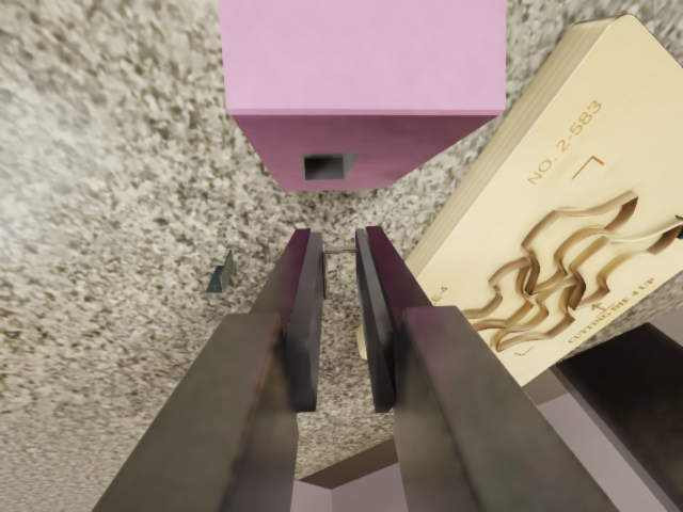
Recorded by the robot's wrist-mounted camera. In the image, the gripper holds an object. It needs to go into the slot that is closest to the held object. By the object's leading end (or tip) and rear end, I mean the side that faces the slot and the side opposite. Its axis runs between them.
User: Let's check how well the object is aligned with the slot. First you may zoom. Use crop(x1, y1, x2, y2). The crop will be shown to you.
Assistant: crop(190, 80, 420, 310)
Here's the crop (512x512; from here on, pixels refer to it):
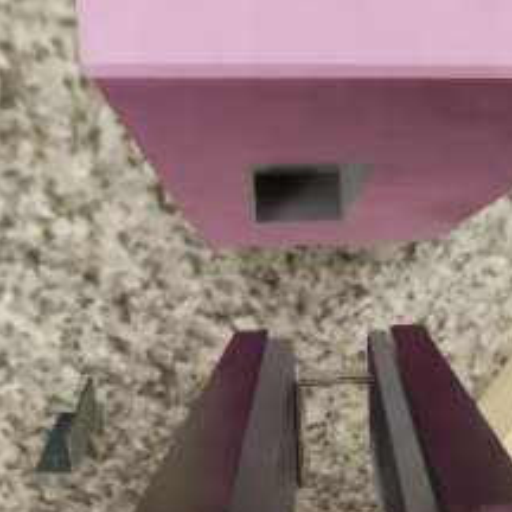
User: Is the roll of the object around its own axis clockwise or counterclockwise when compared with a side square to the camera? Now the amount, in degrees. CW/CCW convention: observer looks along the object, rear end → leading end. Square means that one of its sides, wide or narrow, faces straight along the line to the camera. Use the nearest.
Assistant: 1.3° clockwise
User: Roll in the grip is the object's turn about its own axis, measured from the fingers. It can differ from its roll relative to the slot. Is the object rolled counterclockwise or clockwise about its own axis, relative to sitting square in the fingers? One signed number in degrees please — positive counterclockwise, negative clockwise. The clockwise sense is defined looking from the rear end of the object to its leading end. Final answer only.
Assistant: -1.1
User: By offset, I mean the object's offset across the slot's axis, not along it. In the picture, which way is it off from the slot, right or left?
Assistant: right
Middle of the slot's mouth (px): [305, 198]
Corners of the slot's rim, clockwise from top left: [250, 167], [373, 165], [342, 220], [256, 222]
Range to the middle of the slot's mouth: 8.2 cm
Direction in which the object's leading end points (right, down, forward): [-0.04, -1.00, -0.08]
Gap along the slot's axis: 23 mm
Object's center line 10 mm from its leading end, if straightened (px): [336, 449]
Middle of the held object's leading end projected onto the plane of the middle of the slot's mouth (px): [324, 192]
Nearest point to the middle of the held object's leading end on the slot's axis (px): [313, 372]
